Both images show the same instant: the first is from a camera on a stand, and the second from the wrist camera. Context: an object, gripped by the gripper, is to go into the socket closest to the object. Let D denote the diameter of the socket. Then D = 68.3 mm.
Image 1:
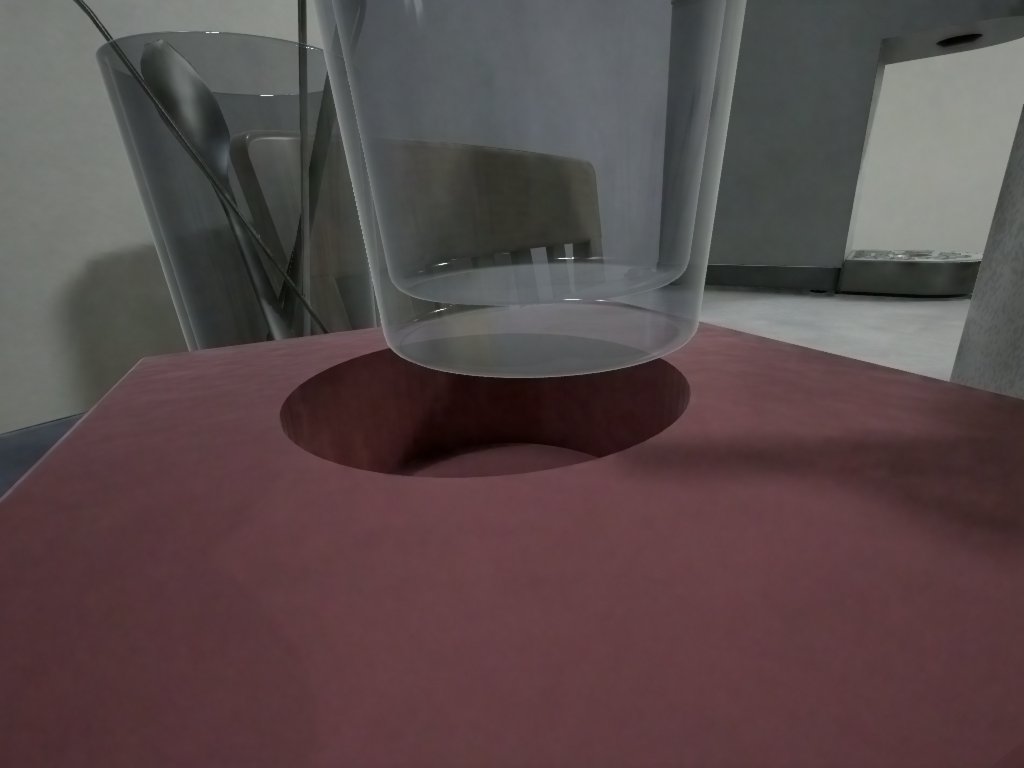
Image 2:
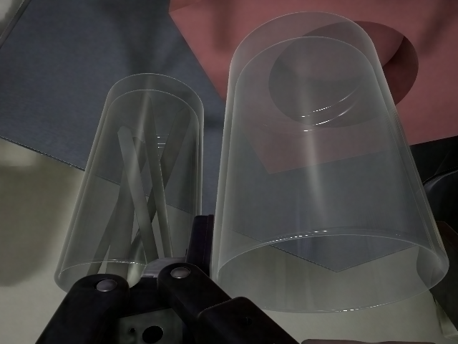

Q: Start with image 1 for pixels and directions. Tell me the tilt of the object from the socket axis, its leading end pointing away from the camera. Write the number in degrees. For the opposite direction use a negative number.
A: +1

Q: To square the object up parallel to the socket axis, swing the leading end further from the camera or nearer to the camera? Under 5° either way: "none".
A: none

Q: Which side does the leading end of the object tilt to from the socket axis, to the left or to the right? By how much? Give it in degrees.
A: 1° right

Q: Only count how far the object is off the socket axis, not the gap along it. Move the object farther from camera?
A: No

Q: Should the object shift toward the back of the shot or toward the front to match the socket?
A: Toward the front
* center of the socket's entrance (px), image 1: (487, 379)
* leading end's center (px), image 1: (538, 330)
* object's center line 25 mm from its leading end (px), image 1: (534, 207)
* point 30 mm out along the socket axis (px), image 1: (476, 200)
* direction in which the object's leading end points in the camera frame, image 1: [0.05, 0.94, 0.35]
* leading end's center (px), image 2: (301, 69)
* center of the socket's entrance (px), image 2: (341, 81)
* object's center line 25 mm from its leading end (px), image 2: (305, 111)
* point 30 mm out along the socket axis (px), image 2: (349, 131)
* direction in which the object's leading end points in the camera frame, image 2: [0.01, -0.84, 0.54]
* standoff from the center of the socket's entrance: 3.5 mm
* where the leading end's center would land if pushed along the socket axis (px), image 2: (300, 63)
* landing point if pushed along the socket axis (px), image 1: (539, 346)

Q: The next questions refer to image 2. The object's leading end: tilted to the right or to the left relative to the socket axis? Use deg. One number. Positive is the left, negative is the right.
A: +1
